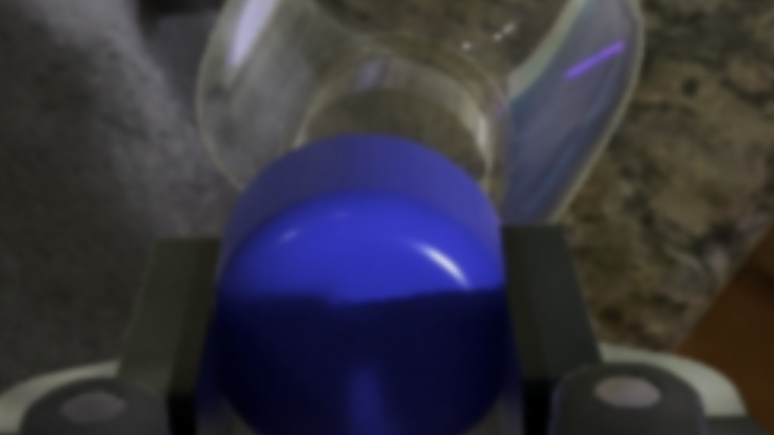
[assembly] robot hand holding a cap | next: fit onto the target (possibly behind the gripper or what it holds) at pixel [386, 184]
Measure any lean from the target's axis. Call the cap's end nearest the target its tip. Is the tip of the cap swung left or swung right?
It's swung left.

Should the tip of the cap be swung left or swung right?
It should be swung right.

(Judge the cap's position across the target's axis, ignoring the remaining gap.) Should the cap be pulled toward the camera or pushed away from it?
pushed
